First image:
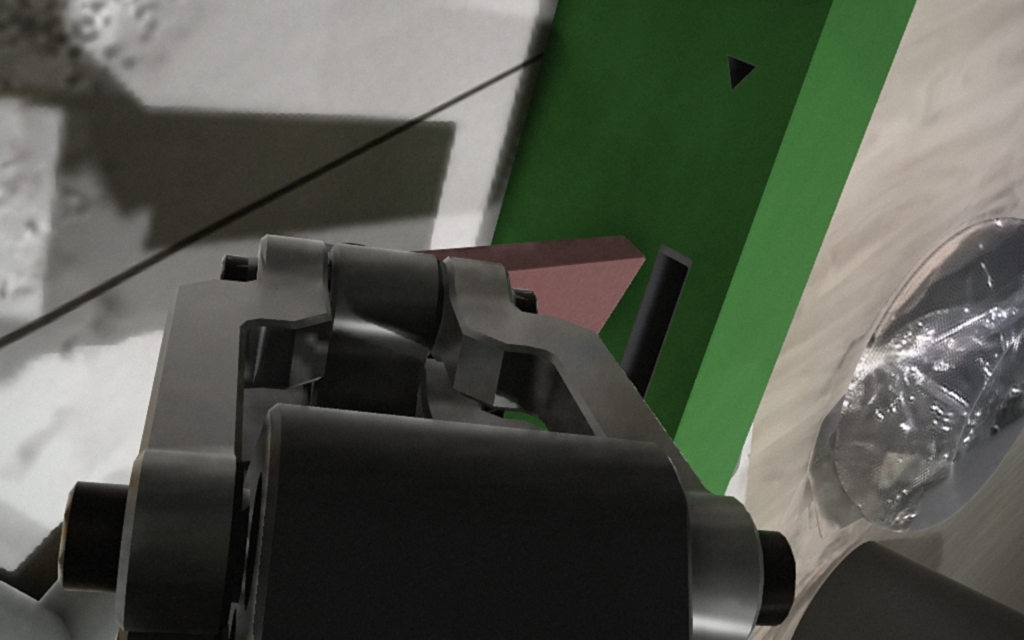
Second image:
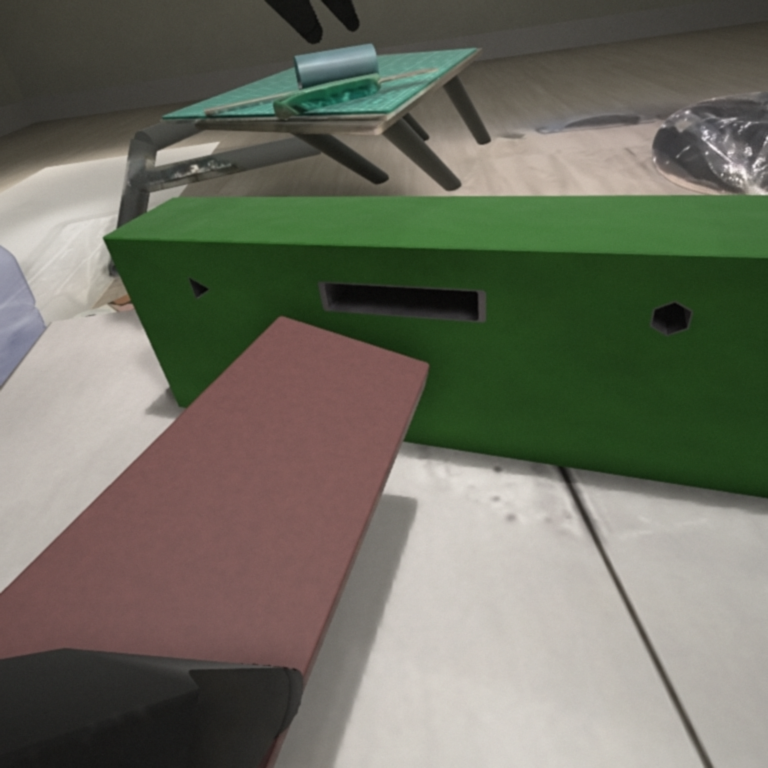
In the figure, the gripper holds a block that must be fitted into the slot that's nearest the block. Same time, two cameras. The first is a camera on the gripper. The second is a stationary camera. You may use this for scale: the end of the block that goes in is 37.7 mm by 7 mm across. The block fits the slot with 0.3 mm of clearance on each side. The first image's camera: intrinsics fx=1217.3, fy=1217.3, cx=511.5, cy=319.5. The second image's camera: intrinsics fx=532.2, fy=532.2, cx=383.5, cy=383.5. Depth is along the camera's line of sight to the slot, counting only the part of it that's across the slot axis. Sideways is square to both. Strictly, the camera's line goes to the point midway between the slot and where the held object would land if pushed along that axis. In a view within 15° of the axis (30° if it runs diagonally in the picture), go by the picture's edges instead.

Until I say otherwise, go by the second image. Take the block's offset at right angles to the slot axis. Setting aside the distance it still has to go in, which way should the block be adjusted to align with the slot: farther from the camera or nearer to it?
Nearer

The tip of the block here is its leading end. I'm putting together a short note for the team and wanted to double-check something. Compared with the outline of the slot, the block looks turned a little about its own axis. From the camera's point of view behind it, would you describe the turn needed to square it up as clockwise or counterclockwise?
Counterclockwise

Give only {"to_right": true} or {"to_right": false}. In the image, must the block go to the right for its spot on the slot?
{"to_right": true}

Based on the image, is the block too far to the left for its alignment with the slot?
Yes

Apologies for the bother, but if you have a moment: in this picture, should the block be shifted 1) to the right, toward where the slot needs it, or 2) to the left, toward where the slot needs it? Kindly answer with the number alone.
1
